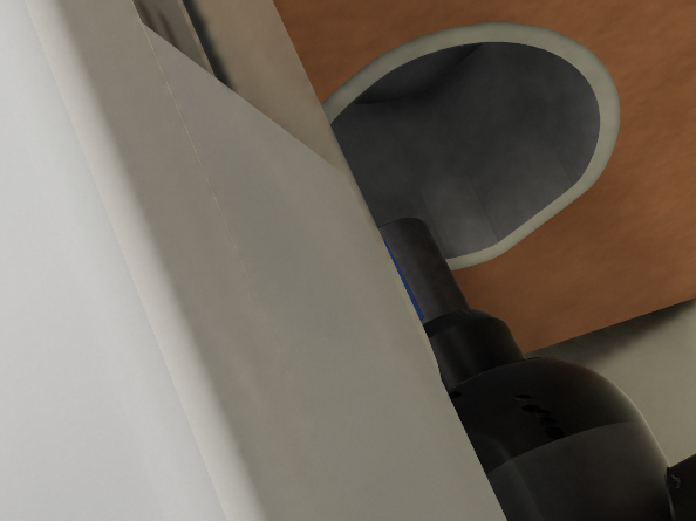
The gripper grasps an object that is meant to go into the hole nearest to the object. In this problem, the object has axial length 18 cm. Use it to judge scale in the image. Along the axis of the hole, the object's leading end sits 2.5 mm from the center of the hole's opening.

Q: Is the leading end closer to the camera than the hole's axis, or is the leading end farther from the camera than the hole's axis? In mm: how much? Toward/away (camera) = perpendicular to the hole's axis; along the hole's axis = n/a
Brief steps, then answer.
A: Leading end at [388, 240], hole at [460, 161]
Gap along the axis ≈ 2.5 mm
Pushed straight in, it lands at [381, 224]
Its miss has a component of 28.3 px farther from the camera
Scale that way ≈ 5.22 px/mm
Offset = 28.3 / 5.22 = 5.4 mm
Final answer: Farther, 5.4 mm
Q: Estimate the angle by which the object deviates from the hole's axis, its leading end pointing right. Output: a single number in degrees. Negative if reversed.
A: -4
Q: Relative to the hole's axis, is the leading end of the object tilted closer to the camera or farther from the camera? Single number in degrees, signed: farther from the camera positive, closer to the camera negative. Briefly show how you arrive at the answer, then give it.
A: Leading end at [388, 240]
30 mm back along its center line: [494, 451]
If it were straight, that would be at [469, 439]
The difference has a component of 26.0 px farther from the camera
At about 4.02 px/mm, that's 26.0 / 4.02 = 6.5 mm
Its back end leans asin(6.5 / 30) = 13° that way, so its leading end points closer to the camera
Final answer: -13
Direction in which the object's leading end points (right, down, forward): [-0.45, -0.85, 0.26]
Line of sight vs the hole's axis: 51°
